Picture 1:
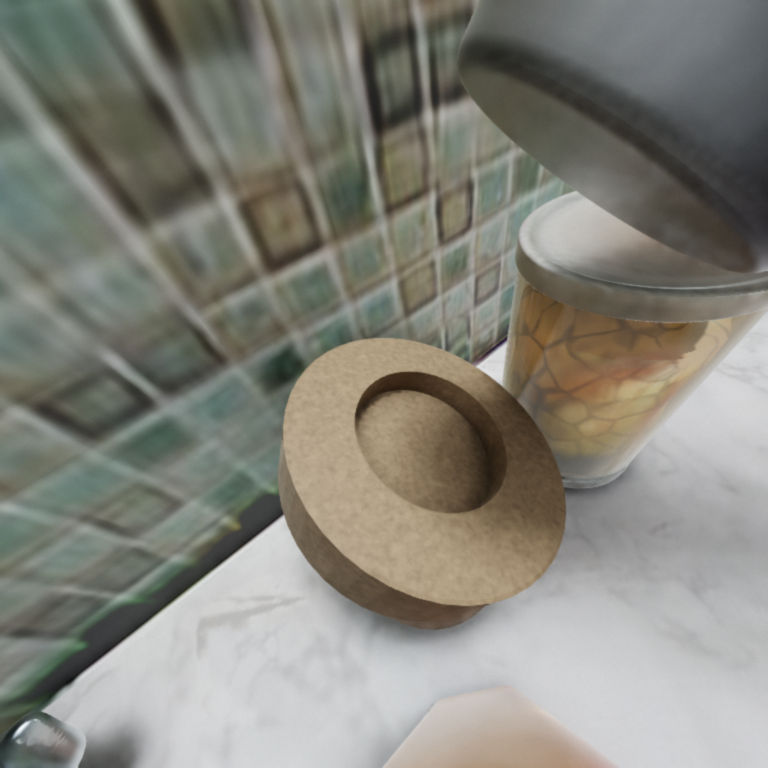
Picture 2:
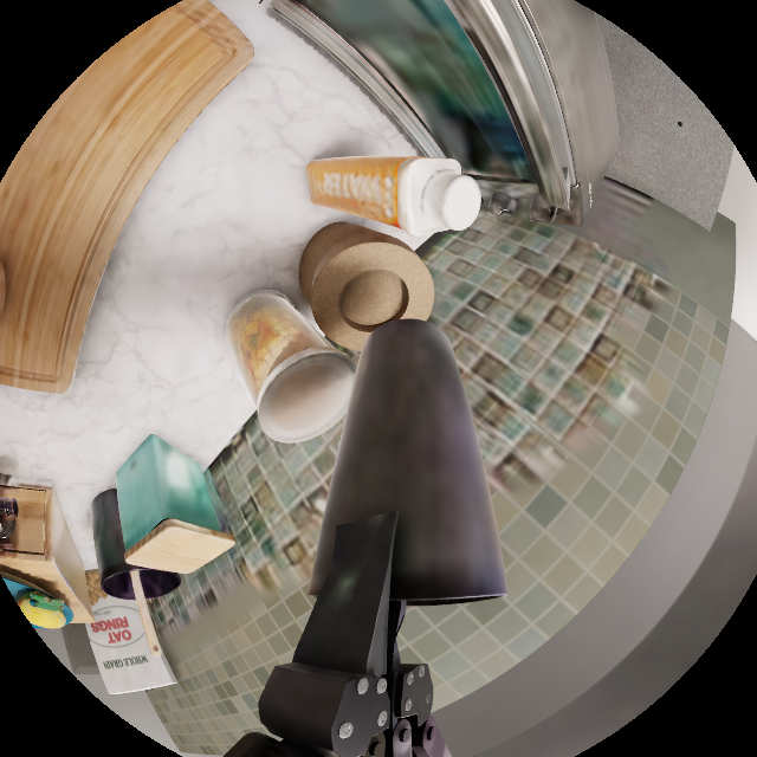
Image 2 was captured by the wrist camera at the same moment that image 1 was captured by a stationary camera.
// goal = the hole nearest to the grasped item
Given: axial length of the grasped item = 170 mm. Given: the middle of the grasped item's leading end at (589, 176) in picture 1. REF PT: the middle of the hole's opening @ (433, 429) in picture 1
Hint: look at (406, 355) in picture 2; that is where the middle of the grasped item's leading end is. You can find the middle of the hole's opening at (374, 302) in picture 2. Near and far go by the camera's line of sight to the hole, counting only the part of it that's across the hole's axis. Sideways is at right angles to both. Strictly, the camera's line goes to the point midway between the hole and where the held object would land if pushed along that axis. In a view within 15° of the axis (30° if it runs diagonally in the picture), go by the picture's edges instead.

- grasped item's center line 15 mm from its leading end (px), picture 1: (663, 86)
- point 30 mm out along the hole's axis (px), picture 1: (464, 386)
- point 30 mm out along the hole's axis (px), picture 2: (378, 316)
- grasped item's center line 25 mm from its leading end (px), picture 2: (407, 378)
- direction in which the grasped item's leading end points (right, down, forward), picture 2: [0.05, -0.70, 0.71]
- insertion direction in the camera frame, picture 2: [-0.14, -0.68, 0.72]
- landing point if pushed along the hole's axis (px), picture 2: (385, 295)
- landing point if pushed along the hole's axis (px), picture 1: (413, 441)
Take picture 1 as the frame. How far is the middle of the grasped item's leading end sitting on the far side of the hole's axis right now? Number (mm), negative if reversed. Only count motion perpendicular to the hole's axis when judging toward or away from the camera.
-12.9
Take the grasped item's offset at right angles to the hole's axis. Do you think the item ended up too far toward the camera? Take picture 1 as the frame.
Yes
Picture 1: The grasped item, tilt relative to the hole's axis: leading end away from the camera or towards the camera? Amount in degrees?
8.1° towards
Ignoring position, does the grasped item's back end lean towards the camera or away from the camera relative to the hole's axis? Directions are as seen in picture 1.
away
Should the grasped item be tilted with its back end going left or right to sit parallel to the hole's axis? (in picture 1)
left
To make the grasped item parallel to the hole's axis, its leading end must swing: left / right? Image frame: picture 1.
right
